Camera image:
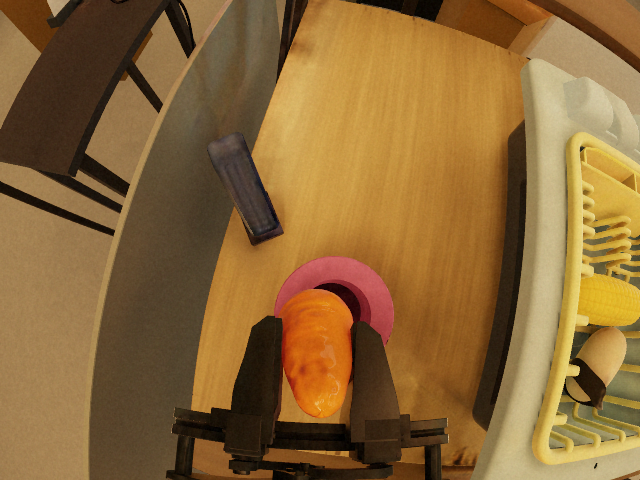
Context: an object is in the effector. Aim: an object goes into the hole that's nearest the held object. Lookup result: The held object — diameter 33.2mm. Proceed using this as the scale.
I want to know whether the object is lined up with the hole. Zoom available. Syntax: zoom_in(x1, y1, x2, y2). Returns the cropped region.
zoom_in(190, 200, 440, 450)
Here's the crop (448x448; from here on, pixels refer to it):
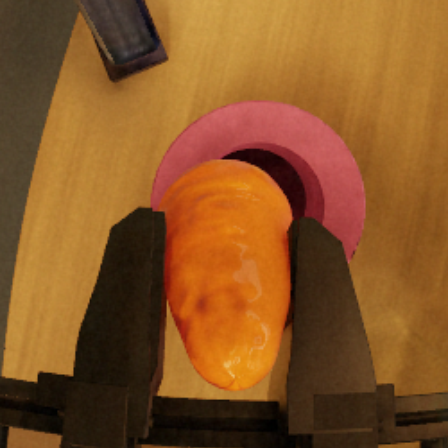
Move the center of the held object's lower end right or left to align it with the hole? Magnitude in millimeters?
9.8 mm right
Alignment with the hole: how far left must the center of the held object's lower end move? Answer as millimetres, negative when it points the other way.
-9.8
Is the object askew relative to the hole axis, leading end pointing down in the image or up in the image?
up
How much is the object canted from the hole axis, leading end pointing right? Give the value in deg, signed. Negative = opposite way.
-2
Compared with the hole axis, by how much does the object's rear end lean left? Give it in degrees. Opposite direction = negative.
-2
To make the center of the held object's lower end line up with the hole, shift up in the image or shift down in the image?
up
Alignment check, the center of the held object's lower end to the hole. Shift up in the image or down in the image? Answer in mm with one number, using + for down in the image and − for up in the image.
-0.9
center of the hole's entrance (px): (259, 208)
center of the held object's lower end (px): (223, 214)
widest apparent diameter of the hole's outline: 132 px
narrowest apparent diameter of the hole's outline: 130 px
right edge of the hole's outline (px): (324, 206)
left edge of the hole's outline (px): (192, 207)
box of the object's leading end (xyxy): [160, 157, 284, 266]
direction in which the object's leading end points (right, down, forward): [-0.05, -0.25, 0.97]
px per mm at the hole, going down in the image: 3.7
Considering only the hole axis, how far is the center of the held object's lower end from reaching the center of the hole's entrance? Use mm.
Hard to tell from nearly end-on: roughly 4 to 21 mm. A look from the side would help.
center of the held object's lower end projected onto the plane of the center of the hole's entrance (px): (223, 211)
